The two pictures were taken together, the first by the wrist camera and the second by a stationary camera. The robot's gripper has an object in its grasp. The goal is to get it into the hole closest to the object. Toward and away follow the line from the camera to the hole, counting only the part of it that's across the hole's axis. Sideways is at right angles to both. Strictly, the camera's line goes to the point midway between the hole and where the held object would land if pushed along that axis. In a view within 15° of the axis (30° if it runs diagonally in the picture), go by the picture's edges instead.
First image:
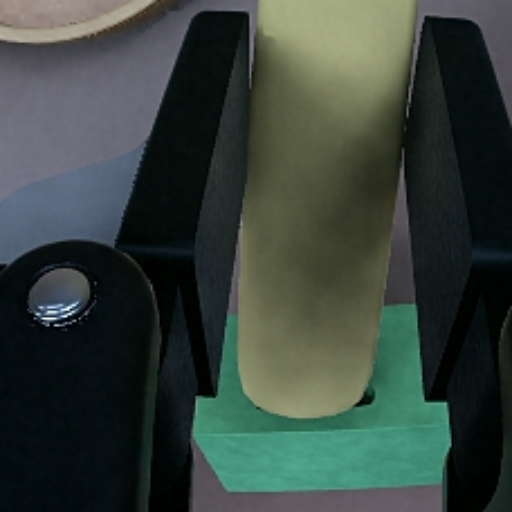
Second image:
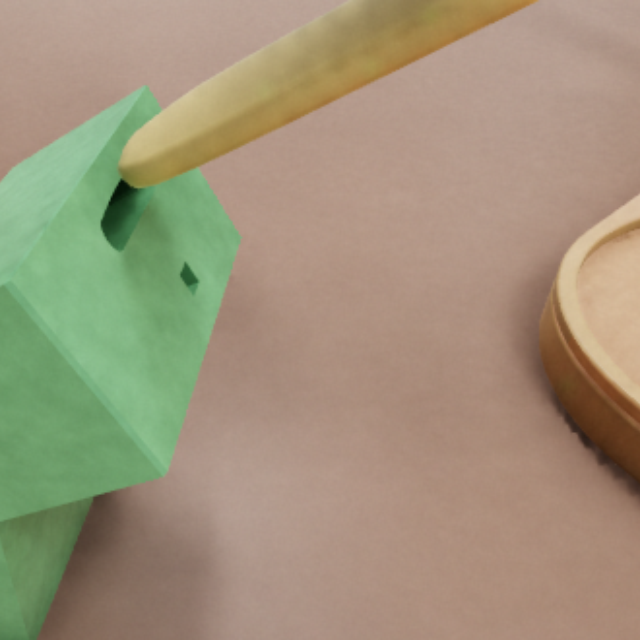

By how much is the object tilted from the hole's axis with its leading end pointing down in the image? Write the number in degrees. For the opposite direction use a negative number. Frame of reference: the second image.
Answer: -2
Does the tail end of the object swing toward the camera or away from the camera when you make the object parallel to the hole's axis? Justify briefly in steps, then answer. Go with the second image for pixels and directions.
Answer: If it were straight, the object would be seen about 64° from end-on
It's seen about 53° from end-on
Its tail end leans 64 - 53 = 11° toward the camera, so its leading end points away from the camera
Answer: Away
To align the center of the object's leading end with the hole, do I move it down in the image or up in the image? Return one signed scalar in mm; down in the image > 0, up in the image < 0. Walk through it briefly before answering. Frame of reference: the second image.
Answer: Leading end at (132, 153), hole at (132, 194)
Gap along the axis ≈ 2.5 mm
Pushed straight in, it lands at (118, 161)
Its miss has a component of 36.1 px up in the image
Scale that way ≈ 7.25 px/mm
Offset = 36.1 / 7.25 = 5.0 mm
Answer: +5.0
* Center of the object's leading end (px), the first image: (301, 413)
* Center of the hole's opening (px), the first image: (313, 399)
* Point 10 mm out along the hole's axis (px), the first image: (306, 374)
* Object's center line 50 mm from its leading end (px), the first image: (316, 251)
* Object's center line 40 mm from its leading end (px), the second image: (402, 10)
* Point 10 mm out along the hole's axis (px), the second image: (190, 164)
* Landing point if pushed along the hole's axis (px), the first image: (303, 418)
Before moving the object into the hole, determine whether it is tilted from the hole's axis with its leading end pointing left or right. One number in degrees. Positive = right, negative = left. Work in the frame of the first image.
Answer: -10
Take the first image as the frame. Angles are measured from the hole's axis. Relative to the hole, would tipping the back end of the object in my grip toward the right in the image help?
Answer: No
